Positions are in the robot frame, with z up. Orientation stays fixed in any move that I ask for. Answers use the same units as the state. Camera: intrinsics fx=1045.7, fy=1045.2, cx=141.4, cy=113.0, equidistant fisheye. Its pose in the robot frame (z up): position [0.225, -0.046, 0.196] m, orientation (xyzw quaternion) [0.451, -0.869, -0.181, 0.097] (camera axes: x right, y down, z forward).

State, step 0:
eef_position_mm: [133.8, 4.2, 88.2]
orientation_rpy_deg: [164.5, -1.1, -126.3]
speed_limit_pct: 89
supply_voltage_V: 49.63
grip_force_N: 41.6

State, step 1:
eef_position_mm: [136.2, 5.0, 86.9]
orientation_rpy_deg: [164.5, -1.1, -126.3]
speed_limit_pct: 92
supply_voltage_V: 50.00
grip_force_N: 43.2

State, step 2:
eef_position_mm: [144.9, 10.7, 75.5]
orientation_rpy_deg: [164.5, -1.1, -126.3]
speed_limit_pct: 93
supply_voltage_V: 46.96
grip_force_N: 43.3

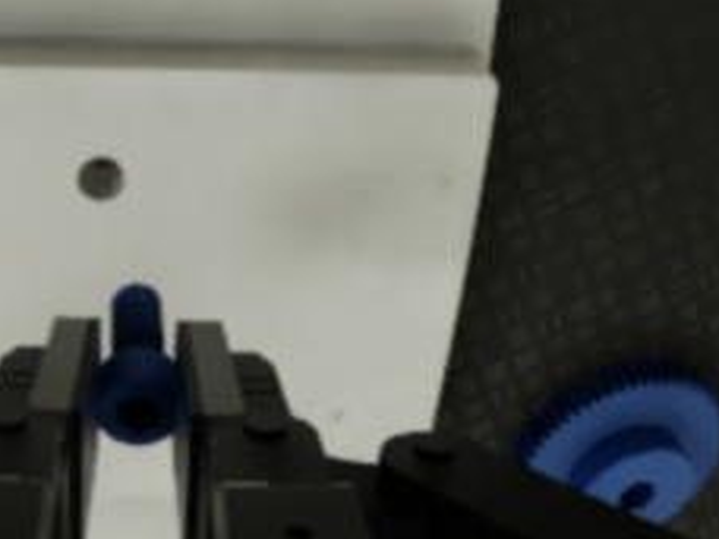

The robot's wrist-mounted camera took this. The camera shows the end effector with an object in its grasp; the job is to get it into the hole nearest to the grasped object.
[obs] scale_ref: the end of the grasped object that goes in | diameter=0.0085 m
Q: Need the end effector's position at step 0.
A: [133.8, 4.2, 88.2]
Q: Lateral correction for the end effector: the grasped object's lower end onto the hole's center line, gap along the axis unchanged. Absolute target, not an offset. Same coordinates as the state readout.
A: [153.9, 12.4, 75.5]
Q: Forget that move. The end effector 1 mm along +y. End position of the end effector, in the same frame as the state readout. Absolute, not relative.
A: [144.9, 11.7, 75.5]
